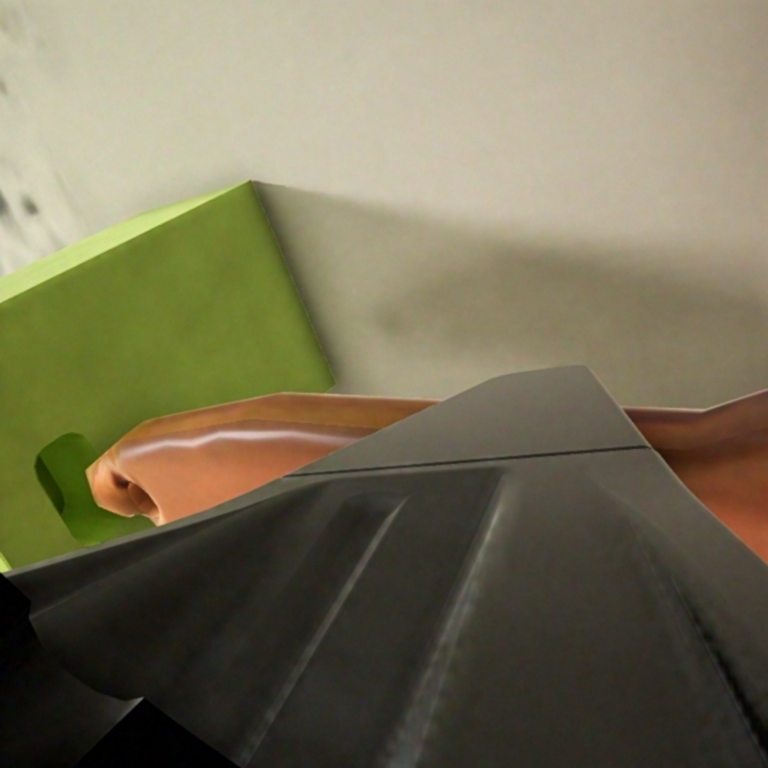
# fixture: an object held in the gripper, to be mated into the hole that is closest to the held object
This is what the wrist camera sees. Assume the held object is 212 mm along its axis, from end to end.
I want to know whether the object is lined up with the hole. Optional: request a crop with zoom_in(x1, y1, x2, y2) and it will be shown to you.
zoom_in(0, 300, 340, 640)
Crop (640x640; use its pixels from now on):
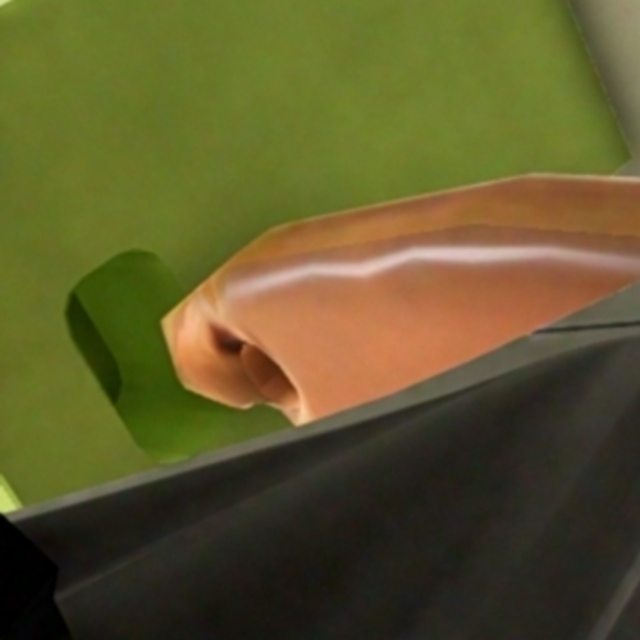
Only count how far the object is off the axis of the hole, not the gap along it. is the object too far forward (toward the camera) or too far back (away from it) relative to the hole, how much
too far forward, 2.6 mm
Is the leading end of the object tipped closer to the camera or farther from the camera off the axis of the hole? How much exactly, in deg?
1° closer
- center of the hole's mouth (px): [154, 357]
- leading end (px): [183, 326]
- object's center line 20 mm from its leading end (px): [305, 334]
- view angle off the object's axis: 32°
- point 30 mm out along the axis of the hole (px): [327, 374]
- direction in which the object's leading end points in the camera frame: [-0.79, 0.03, 0.61]
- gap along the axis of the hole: 9.0 mm
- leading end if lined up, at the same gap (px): [202, 361]
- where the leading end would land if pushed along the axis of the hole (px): [136, 322]
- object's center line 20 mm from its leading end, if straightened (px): [302, 334]
